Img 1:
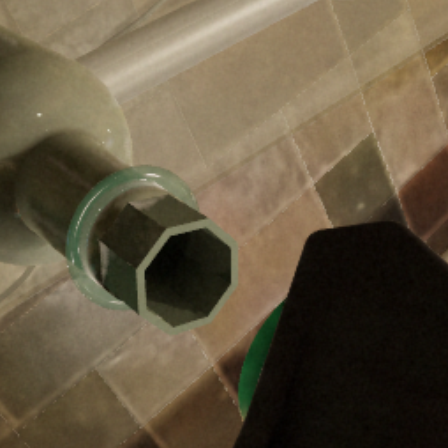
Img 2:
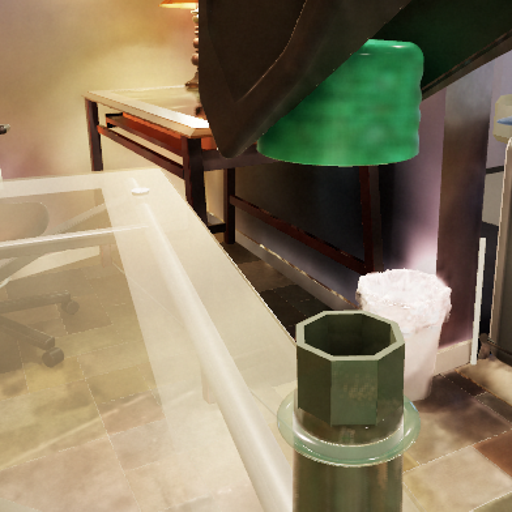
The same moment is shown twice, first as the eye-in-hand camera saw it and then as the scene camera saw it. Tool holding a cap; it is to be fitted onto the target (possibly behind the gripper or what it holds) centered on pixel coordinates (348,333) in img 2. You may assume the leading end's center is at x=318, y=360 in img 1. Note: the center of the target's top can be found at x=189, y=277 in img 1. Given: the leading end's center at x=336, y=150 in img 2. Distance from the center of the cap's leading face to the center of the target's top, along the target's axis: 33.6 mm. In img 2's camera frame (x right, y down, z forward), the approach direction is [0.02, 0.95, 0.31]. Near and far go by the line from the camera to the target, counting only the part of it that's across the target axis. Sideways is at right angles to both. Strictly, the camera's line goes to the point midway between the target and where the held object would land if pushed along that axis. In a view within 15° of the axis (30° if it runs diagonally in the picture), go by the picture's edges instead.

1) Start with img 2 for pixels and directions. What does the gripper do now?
Move the cap 2.3 mm to the right and 2.2 mm further from the camera. Then slide it straight on.

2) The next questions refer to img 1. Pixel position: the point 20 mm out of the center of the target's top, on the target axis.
x=265, y=330

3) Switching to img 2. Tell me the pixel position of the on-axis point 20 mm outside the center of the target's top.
x=350, y=227

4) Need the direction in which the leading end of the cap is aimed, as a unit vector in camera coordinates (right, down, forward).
[-0.01, 0.95, 0.30]

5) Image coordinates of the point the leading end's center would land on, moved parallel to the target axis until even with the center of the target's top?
x=336, y=338

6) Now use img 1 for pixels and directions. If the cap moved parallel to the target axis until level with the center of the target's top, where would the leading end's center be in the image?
x=178, y=266

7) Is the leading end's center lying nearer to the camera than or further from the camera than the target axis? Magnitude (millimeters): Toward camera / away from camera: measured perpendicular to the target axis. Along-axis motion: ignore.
nearer, 3.1 mm

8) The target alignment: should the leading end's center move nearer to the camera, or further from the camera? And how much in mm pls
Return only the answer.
further, 3.1 mm
